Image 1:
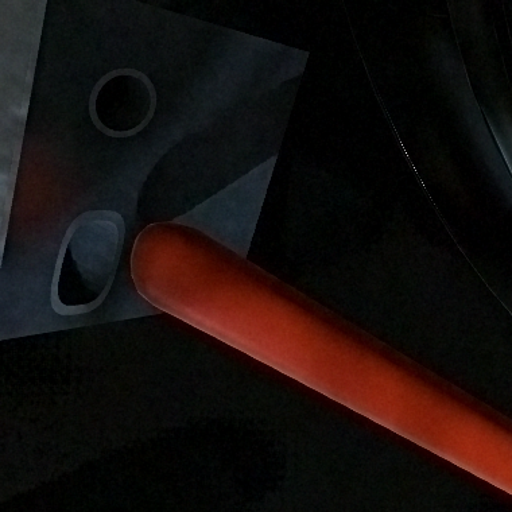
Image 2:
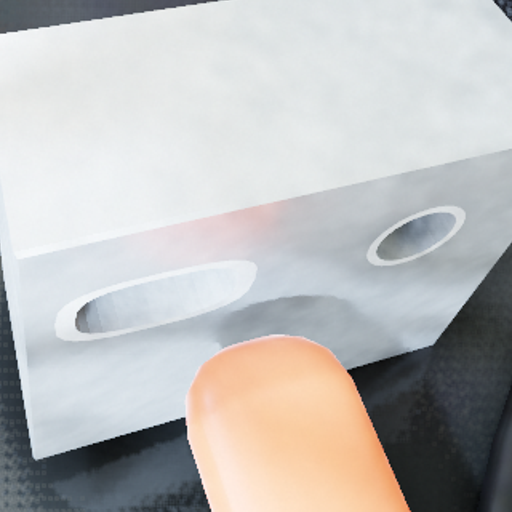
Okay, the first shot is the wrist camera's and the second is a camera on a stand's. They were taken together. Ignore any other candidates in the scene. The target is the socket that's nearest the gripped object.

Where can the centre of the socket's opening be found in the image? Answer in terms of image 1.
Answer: [88, 263]
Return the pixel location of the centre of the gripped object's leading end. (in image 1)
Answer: [142, 248]
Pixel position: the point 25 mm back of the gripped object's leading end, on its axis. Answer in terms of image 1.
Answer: [284, 328]
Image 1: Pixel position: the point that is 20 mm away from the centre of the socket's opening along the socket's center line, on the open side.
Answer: [207, 327]
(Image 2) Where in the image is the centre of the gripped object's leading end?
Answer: [248, 348]
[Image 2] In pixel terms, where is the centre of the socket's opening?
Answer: [158, 301]
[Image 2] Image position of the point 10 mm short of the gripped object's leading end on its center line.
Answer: [288, 453]
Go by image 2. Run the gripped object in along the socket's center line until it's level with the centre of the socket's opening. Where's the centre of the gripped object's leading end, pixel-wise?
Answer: [225, 288]
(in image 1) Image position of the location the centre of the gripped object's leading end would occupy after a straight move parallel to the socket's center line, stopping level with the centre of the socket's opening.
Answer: [101, 226]
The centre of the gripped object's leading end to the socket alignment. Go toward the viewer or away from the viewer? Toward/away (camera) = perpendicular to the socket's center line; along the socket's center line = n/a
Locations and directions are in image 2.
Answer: toward
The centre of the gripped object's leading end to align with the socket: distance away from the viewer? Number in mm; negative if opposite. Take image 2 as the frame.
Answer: -2.8
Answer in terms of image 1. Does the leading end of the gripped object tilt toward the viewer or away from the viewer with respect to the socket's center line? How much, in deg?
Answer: 1° away
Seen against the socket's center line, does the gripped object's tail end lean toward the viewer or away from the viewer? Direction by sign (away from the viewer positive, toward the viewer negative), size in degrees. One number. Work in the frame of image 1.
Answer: -1
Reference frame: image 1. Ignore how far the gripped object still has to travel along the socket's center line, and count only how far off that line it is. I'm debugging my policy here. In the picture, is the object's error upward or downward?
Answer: Upward
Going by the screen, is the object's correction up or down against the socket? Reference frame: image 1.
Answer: The correction is down on the screen.
